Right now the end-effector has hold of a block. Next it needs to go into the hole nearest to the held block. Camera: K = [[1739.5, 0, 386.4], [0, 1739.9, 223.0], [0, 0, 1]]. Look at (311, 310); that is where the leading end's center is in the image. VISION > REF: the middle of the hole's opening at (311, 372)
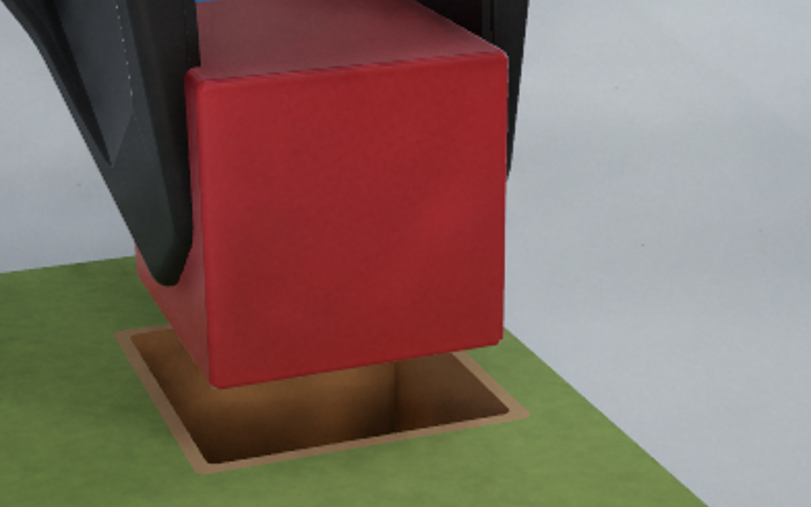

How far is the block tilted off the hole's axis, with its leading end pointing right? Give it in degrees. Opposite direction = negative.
0
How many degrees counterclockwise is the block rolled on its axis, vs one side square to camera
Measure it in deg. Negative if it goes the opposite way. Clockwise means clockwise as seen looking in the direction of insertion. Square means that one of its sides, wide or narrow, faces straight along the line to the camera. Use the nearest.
18
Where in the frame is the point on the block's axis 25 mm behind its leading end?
(307, 64)
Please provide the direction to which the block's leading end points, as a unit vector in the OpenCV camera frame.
[0.00, 0.94, 0.34]
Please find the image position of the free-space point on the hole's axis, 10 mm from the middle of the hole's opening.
(310, 278)
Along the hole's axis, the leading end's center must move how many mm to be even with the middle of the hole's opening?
6.4 mm
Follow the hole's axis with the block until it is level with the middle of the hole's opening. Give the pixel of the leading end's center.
(312, 369)
